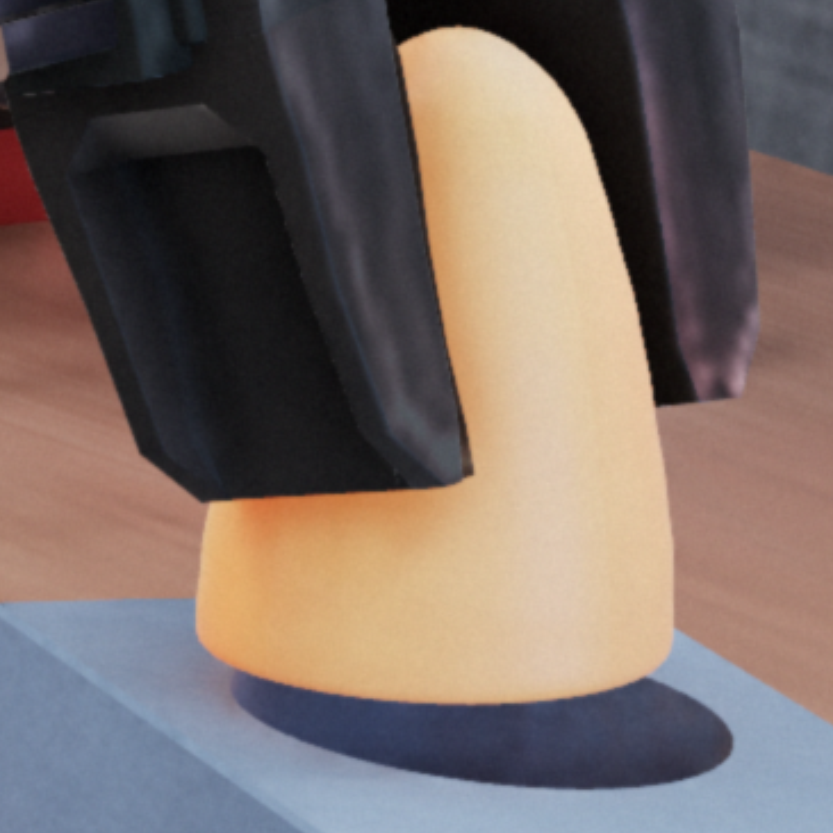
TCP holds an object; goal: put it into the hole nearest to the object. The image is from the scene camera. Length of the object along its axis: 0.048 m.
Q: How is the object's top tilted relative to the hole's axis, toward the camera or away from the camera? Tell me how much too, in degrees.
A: 0°
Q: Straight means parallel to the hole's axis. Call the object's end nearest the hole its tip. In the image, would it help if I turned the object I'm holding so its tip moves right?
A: No
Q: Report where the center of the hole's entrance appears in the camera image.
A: [482, 710]
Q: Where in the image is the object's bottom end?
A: [434, 645]
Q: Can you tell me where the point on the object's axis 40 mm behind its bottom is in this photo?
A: [452, 129]
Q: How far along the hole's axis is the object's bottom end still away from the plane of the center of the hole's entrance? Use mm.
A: 4.7 mm
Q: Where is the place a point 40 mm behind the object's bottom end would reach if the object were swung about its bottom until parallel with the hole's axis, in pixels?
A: [498, 133]
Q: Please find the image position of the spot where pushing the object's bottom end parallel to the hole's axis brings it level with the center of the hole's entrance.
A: [426, 703]
